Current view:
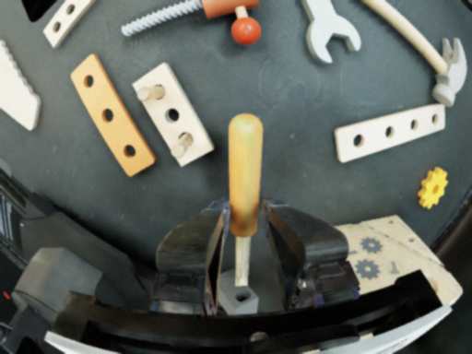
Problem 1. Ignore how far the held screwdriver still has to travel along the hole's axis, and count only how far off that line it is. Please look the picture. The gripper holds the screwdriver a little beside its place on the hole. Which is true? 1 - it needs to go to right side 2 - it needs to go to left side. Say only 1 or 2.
1
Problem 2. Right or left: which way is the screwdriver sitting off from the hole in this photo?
left
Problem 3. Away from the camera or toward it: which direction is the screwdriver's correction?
Toward the camera.
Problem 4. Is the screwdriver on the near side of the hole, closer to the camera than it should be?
No
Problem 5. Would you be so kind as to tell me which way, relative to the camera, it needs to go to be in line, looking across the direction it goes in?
Toward the camera
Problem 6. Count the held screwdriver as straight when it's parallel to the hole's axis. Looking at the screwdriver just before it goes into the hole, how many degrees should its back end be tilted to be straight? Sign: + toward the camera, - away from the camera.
-5°
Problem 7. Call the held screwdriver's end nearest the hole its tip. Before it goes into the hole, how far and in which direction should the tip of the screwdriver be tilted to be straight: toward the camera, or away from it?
5° toward the camera
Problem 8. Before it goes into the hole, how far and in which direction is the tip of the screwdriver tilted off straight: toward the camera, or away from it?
5° away from the camera
